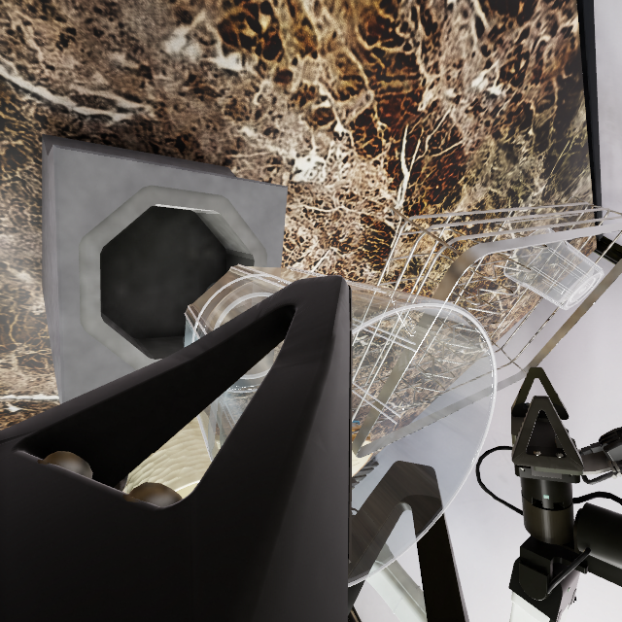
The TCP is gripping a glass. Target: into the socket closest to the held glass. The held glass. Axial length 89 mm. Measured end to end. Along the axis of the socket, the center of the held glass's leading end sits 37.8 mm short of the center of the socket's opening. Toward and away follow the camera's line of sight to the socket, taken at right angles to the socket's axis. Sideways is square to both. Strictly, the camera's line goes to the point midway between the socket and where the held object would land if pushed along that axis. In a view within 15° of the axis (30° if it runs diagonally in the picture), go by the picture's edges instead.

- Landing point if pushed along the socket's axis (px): (221, 315)
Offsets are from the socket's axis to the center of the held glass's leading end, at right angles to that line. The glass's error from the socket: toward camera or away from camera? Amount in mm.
Away from camera, 25 mm.
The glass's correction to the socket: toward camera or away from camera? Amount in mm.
Toward camera, 25 mm.
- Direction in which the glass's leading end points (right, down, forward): [-0.51, -0.30, 0.80]
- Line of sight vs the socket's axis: 20 deg
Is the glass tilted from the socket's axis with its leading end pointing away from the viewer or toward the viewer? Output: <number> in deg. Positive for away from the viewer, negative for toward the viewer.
1
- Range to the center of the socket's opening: 19.6 cm
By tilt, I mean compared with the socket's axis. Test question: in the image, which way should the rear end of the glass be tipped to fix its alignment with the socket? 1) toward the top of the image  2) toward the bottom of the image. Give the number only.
1
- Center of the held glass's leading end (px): (255, 335)
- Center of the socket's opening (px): (185, 285)
